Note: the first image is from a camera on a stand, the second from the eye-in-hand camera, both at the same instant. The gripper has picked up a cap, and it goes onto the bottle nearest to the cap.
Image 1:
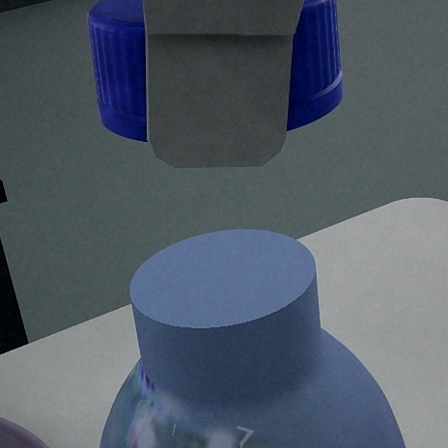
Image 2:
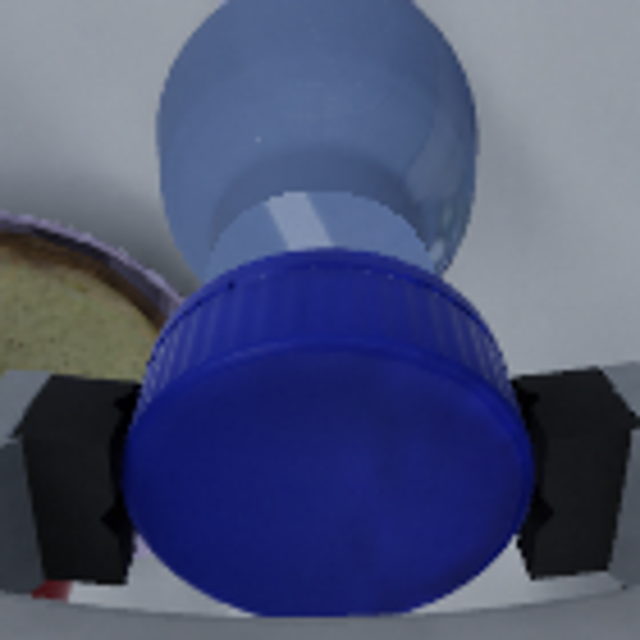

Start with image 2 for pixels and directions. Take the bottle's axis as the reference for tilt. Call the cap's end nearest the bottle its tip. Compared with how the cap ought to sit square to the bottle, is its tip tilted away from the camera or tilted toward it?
Away from the camera
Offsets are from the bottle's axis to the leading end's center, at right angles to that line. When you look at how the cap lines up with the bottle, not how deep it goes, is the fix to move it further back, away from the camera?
Yes
